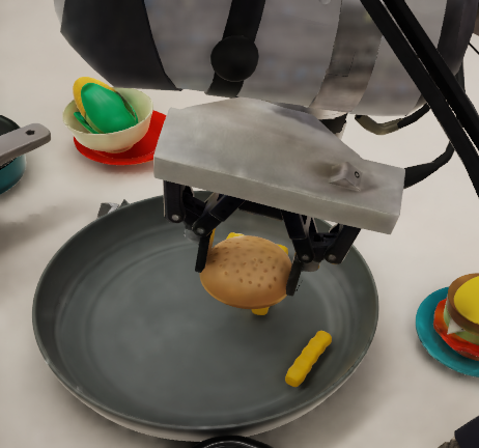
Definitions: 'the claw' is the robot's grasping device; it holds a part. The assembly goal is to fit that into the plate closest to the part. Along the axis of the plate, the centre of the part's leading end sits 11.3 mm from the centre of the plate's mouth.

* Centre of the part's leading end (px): (246, 276)
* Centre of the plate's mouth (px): (212, 291)
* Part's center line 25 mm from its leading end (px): (251, 253)
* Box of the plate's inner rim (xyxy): [35, 192, 375, 425]
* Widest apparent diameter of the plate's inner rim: 340 px
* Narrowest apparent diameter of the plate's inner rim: 232 px
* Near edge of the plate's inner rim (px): (208, 426)
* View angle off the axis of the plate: 46°
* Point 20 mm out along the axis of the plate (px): (212, 272)
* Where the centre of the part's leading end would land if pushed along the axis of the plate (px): (246, 287)
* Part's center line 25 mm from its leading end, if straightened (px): (247, 251)
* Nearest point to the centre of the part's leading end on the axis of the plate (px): (212, 280)
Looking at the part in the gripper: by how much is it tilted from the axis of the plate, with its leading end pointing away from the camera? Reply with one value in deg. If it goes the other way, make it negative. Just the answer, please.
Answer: 2
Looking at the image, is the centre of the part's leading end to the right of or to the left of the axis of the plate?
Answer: Right
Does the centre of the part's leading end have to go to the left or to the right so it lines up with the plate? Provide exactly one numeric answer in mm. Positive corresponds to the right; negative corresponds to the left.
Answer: -24
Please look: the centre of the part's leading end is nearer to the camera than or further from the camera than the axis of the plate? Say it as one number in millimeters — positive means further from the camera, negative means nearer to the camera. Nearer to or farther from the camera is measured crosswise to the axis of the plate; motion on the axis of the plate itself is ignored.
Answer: 4
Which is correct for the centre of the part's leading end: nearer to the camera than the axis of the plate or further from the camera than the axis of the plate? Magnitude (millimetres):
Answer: Further, 4 mm
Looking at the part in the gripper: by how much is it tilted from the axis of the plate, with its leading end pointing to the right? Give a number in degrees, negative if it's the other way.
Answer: -7
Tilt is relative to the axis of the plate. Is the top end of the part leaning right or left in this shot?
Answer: Right.
